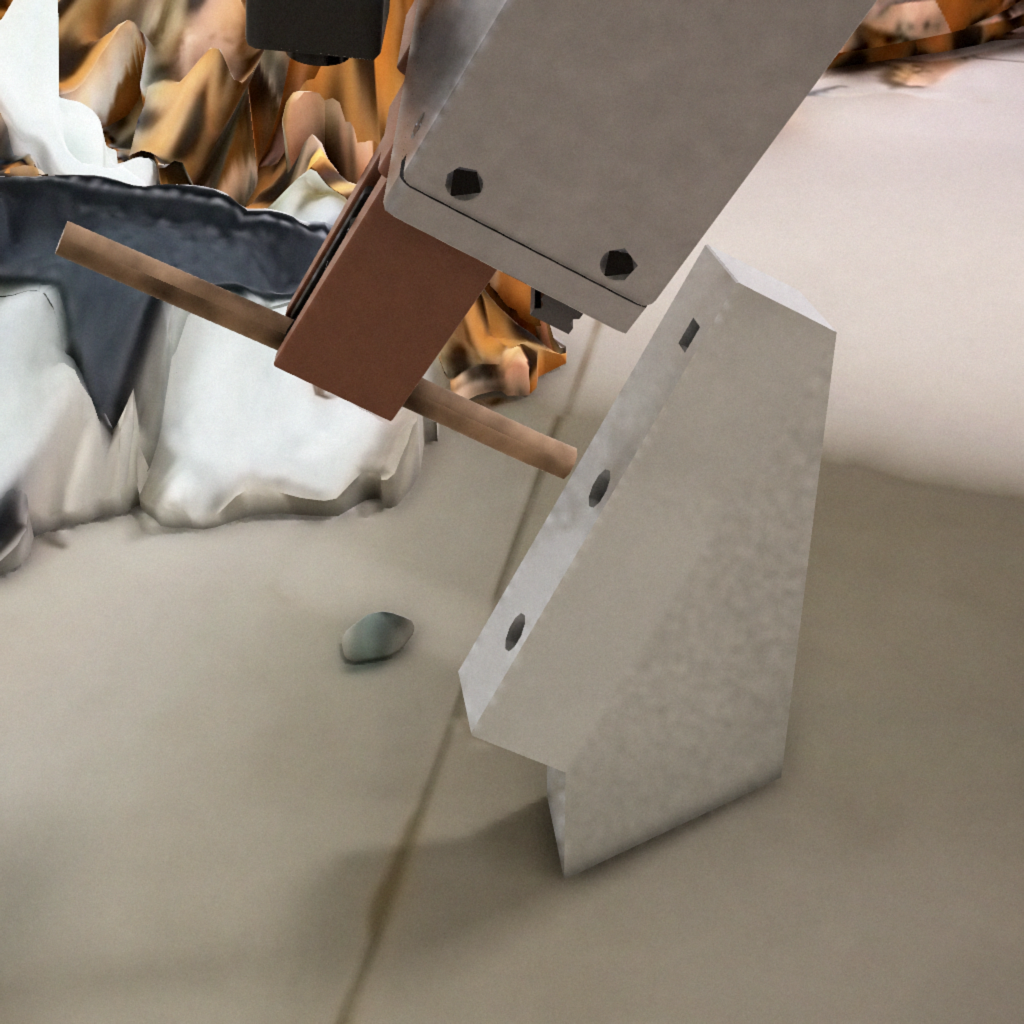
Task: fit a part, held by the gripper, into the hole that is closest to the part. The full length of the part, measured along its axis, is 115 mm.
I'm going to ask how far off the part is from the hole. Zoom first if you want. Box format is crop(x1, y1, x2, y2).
crop(380, 310, 650, 580)
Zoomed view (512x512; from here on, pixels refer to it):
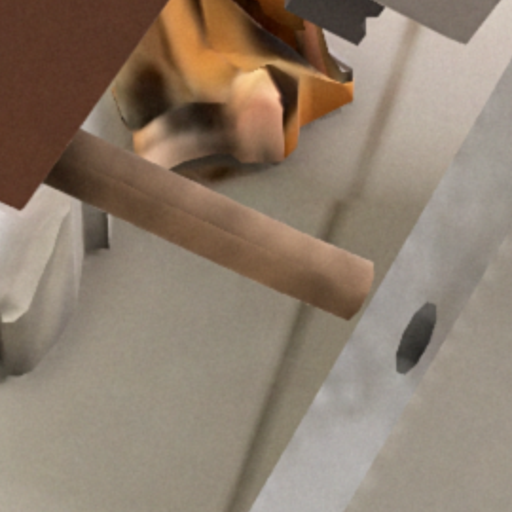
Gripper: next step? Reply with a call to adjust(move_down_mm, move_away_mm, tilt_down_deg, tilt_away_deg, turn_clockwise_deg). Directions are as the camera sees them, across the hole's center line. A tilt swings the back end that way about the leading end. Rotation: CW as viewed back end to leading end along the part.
adjust(2.1, 1.4, -1, -1, 0)
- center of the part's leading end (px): [359, 291]
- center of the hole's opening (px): [416, 337]
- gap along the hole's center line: 9.1 mm
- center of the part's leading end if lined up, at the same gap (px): [347, 306]
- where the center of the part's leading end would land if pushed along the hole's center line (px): [427, 322]
